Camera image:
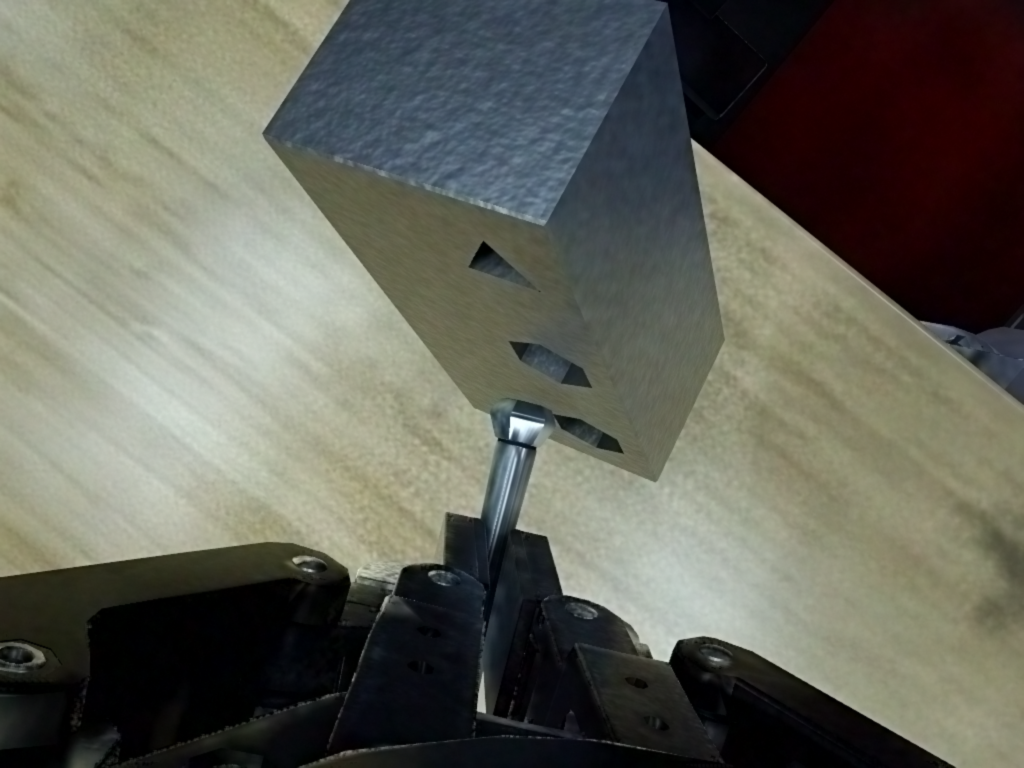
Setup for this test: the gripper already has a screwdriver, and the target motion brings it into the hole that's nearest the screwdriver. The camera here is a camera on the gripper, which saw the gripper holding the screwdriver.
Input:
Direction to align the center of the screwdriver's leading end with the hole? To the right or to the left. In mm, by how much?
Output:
0.6 mm right
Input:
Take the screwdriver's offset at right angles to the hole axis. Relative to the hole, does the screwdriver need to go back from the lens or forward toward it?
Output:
Forward toward the lens, 4.9 mm.
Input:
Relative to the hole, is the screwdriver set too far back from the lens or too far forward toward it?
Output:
Too far back from the lens, 4.9 mm.
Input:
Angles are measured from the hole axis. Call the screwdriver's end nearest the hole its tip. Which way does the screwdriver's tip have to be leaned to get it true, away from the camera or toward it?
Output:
Away
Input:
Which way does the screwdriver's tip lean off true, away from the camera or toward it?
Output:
Toward
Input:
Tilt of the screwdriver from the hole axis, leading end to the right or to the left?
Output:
Left
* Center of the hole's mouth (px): x=550, y=364
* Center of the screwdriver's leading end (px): x=526, y=402
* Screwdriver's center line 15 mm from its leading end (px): x=507, y=483
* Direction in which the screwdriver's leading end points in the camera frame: [0.23, -0.97, 0.08]
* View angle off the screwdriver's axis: 86°
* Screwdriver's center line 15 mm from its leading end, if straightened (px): x=488, y=475
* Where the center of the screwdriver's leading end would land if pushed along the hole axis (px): x=544, y=370
